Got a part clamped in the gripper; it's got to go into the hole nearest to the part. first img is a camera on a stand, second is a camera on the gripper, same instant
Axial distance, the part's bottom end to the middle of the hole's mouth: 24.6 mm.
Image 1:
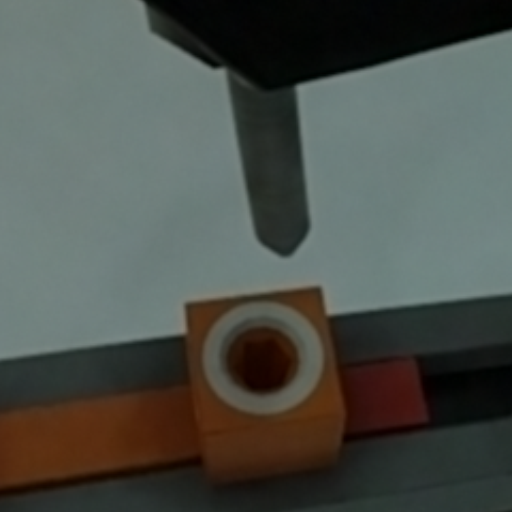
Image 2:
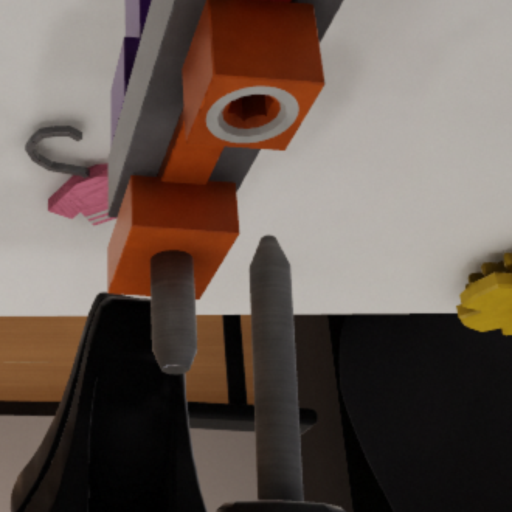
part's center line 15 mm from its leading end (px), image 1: (273, 170)

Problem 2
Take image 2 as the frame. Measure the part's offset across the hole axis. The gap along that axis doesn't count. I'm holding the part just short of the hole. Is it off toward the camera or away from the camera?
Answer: It's off toward the camera.
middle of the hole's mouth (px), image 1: (263, 356)
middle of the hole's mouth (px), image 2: (251, 116)
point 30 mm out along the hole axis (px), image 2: (266, 273)

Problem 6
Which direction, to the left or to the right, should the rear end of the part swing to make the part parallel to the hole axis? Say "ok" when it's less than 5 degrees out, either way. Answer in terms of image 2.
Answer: ok

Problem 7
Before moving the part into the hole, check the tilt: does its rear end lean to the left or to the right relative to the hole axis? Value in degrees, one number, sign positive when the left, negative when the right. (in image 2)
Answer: +3
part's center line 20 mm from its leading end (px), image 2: (274, 363)
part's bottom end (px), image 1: (286, 250)
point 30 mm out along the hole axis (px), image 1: (270, 223)
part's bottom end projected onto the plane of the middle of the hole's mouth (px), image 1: (278, 355)
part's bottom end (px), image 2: (268, 236)
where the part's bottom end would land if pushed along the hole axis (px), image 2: (255, 108)

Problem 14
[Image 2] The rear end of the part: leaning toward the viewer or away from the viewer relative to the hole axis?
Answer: away

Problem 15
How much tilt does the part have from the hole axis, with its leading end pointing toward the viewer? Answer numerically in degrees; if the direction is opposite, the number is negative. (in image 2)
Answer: +7
